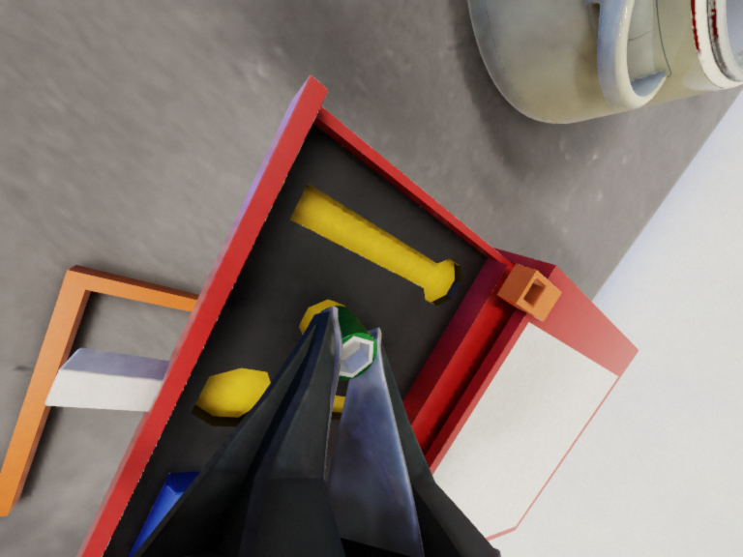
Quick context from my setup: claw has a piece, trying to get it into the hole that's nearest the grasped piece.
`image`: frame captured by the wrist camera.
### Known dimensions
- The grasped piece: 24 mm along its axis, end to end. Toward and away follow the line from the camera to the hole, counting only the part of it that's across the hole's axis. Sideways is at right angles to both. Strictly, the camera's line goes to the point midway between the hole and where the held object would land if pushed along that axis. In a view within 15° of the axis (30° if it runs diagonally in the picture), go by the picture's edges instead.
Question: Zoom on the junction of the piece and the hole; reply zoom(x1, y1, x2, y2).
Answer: zoom(270, 270, 400, 400)
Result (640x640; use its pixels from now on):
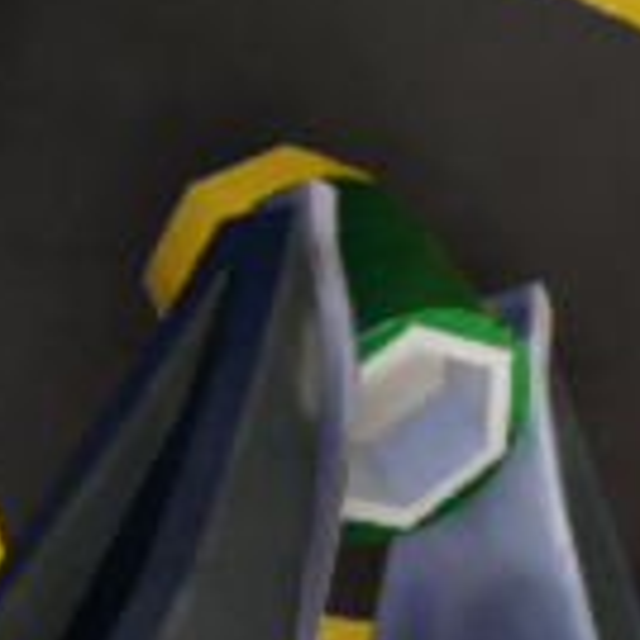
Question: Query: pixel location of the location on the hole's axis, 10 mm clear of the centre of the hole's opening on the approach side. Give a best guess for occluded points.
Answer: (304, 313)
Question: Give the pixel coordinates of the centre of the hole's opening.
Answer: (274, 262)
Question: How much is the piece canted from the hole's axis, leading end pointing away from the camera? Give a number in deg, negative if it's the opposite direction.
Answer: -2
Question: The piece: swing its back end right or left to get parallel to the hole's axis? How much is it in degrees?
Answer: 0°
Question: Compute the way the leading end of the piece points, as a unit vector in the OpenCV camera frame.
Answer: [-0.45, -0.36, 0.82]
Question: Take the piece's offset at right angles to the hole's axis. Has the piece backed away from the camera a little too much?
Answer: No
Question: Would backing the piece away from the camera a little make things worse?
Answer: No
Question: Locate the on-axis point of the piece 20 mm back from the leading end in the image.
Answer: (392, 401)
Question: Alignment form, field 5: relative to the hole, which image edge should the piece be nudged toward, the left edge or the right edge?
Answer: Left edge
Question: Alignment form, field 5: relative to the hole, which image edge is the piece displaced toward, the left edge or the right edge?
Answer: Right edge
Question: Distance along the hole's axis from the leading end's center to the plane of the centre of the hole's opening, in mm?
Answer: 8.1 mm
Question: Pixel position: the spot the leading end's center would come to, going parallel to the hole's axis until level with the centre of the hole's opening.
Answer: (287, 238)
